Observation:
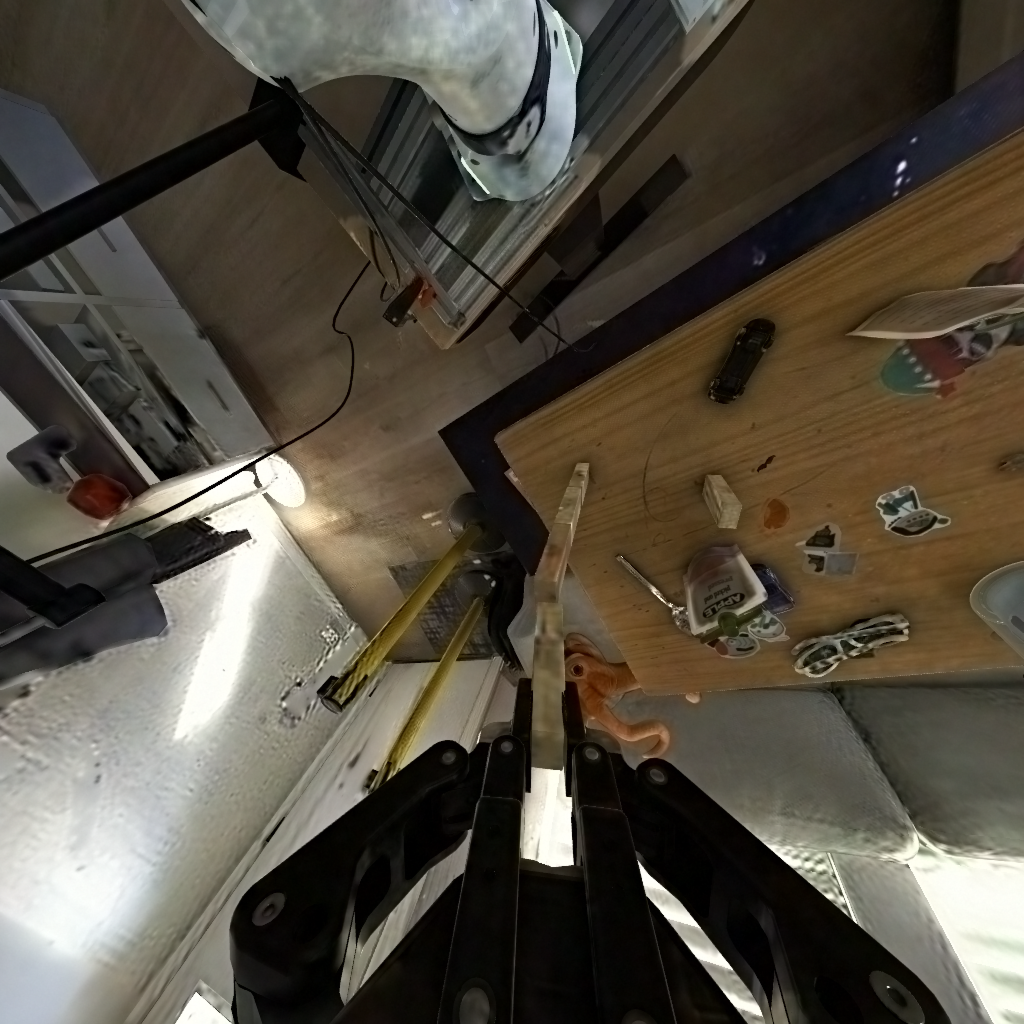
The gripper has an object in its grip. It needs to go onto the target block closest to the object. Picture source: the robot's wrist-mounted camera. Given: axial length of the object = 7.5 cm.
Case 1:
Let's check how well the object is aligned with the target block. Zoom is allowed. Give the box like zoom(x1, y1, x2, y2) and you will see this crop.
zoom(410, 520, 640, 750)
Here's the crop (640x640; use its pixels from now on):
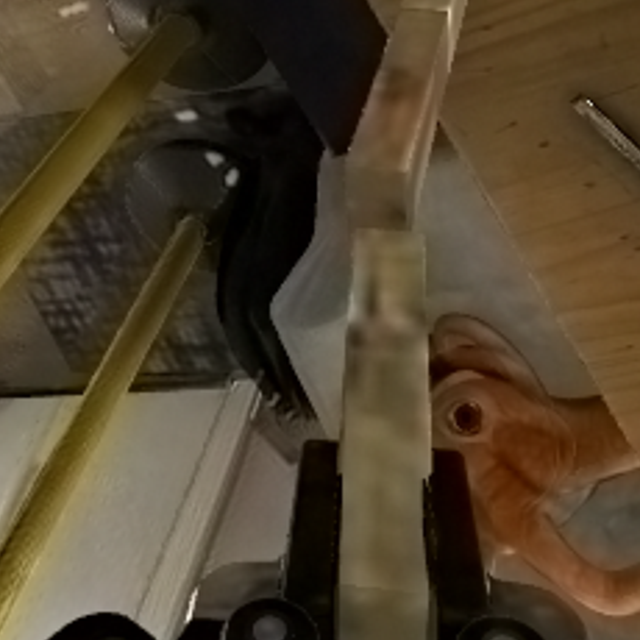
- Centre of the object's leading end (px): [385, 274]
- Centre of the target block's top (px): [375, 208]
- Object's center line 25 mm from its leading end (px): [384, 364]
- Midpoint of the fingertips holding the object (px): [380, 500]
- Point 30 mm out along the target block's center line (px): [347, 304]
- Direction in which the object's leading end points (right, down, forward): [0.11, -0.41, 0.91]
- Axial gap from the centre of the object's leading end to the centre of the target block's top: 19.1 mm
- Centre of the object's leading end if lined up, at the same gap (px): [358, 267]
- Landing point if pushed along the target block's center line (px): [401, 214]
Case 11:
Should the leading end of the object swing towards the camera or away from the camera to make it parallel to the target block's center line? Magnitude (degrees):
6° towards
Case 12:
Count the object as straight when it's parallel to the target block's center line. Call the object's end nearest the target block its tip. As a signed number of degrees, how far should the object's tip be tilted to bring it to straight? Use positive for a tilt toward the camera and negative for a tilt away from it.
+6°
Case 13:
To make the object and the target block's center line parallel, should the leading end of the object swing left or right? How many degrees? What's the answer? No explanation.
9° right
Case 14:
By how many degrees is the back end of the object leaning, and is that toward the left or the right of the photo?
9°, toward the right.
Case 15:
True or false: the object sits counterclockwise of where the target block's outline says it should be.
False.
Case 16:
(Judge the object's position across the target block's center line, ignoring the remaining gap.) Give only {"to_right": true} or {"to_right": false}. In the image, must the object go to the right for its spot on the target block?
{"to_right": false}
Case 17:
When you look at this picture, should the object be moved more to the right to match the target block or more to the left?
left
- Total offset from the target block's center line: 6.2 mm
